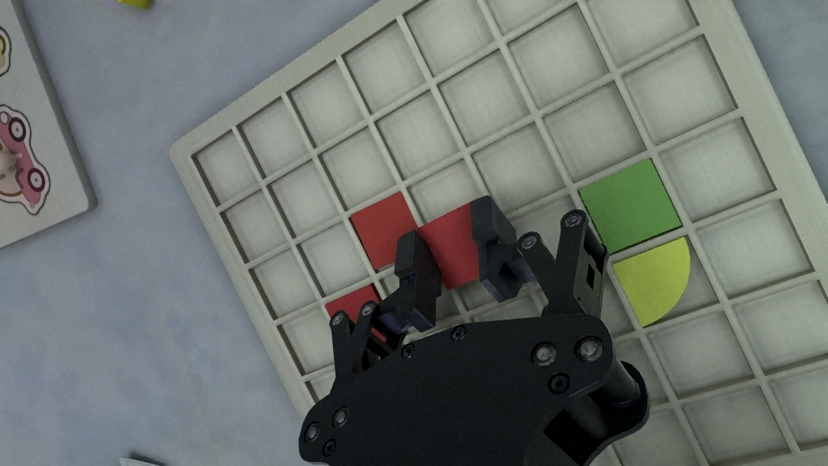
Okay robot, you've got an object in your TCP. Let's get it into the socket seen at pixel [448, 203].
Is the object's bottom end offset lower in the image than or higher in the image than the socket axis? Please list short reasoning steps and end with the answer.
Leading end at (463, 244), socket at (448, 203)
Gap along the axis ≈ 14.7 mm
Pushed straight in, it lands at (472, 236)
Its miss has a component of 31.8 px down in the image
Scale that way ≈ 2.51 px/mm
Offset = 31.8 / 2.51 = 12.7 mm
=> lower
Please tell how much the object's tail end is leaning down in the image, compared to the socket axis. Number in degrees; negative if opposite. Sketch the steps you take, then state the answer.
Leading end at (463, 244)
10 mm back along its center line: (455, 250)
If it were straight, that would be at (457, 249)
The difference has a component of 1.1 px down in the image
At about 2.81 px/mm, that's 1.1 / 2.81 = 0.4 mm
Its tail end leans asin(0.4 / 10) = 2° that way, so its leading end points up in the image
=> 2
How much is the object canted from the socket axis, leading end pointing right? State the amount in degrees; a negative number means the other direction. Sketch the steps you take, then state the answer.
Leading end at (463, 244)
10 mm back along its center line: (455, 250)
If it were straight, that would be at (457, 249)
The difference has a component of 1.7 px left
At about 2.82 px/mm, that's 1.7 / 2.82 = 0.6 mm
Its tail end leans asin(0.6 / 10) = 3° that way, so its leading end points right
=> 3
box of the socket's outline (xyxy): [405, 157, 494, 247]
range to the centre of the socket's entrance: 19.8 cm
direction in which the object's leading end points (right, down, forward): [0.37, -0.22, 0.91]
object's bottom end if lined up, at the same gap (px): (439, 208)
